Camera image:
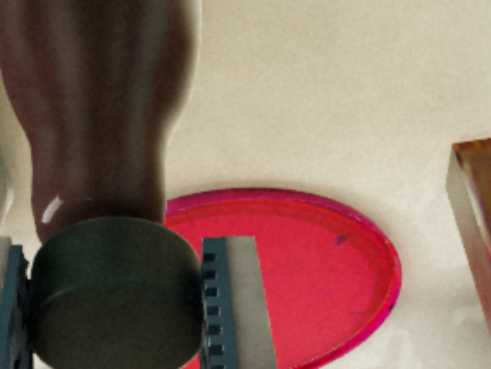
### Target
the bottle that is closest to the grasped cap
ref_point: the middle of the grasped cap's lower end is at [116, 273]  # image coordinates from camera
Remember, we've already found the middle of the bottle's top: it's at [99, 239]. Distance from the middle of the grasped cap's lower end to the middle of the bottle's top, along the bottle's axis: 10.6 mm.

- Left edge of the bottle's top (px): [44, 240]
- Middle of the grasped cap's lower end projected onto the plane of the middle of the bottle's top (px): [116, 228]
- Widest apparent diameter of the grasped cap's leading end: 171 px
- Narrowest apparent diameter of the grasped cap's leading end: 109 px
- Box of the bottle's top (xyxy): [45, 204, 153, 271]
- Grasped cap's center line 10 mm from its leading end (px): [117, 316]

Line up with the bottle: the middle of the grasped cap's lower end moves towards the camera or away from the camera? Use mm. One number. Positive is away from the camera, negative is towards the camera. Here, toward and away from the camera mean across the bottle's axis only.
3.5

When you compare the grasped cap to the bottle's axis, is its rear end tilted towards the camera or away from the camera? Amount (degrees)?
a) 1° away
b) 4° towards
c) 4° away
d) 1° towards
b

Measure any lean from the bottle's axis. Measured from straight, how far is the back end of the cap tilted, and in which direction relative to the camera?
4°, toward the camera
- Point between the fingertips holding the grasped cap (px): [118, 286]

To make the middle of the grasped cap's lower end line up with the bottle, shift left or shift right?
Left

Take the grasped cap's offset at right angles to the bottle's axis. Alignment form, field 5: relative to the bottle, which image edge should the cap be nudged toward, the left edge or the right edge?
Left edge
